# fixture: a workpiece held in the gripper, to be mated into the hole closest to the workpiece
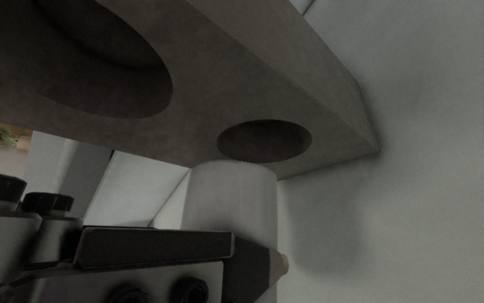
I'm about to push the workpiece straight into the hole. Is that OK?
Not yet. Tilt the workpiece's rear end 3° to the right and 2° nearer to the camera, pivoting on its leading end. Move the workpiece 12.9 mm to the right and 10.3 mm nearer to the camera. Then push it straight in.
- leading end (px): [234, 172]
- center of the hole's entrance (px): [263, 146]
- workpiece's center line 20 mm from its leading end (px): [230, 219]
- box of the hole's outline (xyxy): [216, 119, 312, 163]
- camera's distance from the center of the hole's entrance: 8.2 cm
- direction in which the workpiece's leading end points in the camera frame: [0.06, -0.92, 0.38]
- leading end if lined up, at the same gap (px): [264, 163]
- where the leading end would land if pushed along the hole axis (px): [234, 156]
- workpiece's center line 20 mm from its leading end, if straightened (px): [233, 219]
